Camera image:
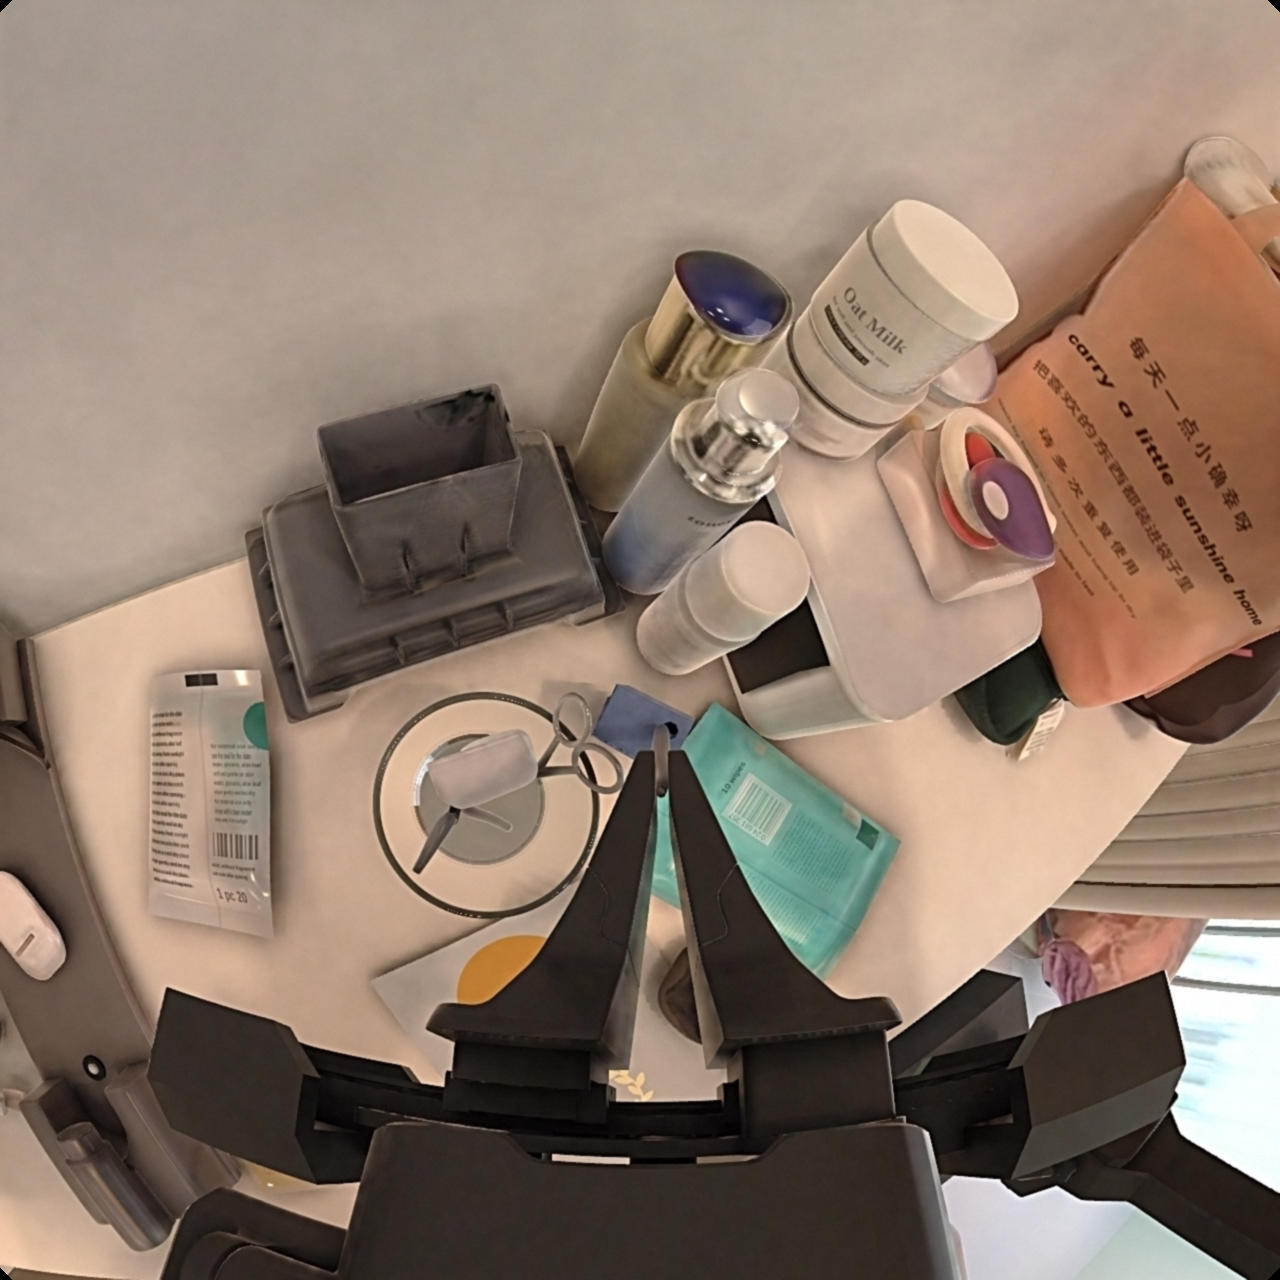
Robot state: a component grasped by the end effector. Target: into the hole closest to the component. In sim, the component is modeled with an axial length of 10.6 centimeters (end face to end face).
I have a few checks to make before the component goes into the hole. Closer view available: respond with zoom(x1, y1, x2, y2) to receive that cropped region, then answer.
zoom(600, 680, 700, 780)
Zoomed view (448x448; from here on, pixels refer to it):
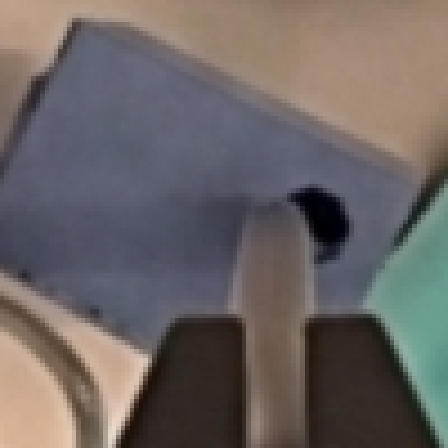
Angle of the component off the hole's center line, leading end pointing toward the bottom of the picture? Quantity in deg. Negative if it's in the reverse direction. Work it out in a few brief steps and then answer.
Leading end at (276, 226)
50 mm back along its center line: (277, 323)
If it were straight, that would be at (224, 270)
The difference has a component of 53.2 px toward the bottom of the picture
At about 14.44 px/mm, that's 53.2 / 14.44 = 3.7 mm
Its back end leans asin(3.7 / 50) = 4° that way, so its leading end points toward the top of the picture
Answer: -4
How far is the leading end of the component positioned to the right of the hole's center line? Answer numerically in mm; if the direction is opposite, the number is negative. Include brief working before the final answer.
Leading end at (276, 226), hole at (312, 226)
Gap along the axis ≈ 2.0 mm
Pushed straight in, it lands at (278, 225)
Its miss has a component of 33.6 px to the left
Scale that way ≈ 11.43 px/mm
Offset = 33.6 / 11.43 = 2.9 mm
Answer: -2.9
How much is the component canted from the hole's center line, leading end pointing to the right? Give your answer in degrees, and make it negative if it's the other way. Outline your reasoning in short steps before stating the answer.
Leading end at (276, 226)
50 mm back along its center line: (277, 323)
If it were straight, that would be at (224, 270)
The difference has a component of 53.1 px to the right
At about 14.52 px/mm, that's 53.1 / 14.52 = 3.7 mm
Its back end leans asin(3.7 / 50) = 4° that way, so its leading end points to the left
Answer: -4
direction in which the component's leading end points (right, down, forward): [0.03, 0.01, 1.00]
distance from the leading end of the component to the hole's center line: 2.9 mm
